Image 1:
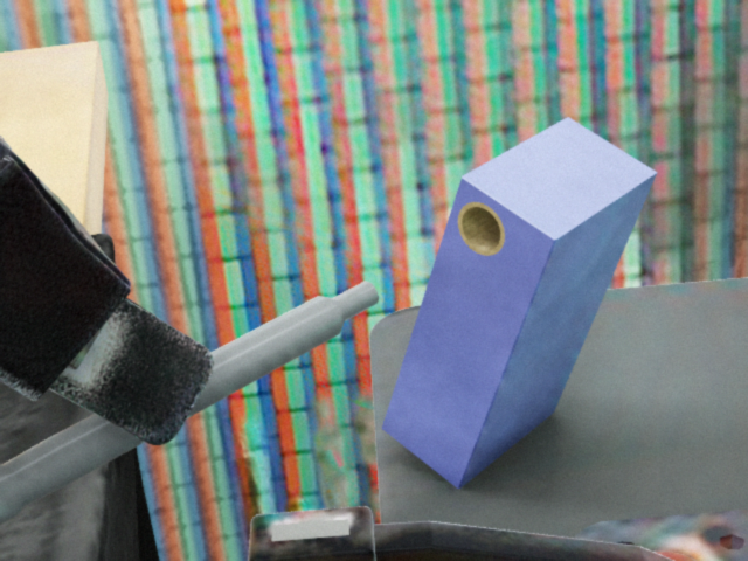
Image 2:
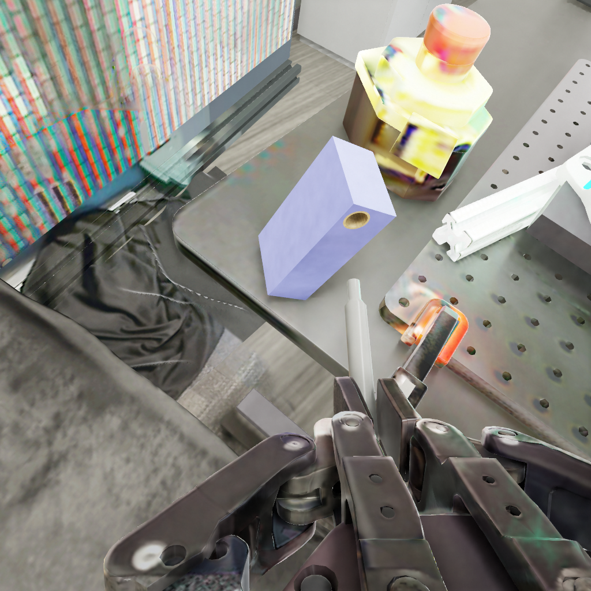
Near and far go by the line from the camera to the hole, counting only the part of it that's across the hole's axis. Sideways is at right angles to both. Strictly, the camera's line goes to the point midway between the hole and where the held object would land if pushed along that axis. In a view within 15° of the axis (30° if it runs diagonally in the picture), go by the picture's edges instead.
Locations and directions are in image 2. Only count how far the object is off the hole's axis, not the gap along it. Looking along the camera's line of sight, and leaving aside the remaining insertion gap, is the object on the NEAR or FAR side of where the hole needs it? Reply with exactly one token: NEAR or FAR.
FAR
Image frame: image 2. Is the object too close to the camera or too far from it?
Too far
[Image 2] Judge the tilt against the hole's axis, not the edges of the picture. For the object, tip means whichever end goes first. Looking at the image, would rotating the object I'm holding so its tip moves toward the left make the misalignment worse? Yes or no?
No
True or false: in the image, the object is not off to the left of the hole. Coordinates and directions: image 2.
False
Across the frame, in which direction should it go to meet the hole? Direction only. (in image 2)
right
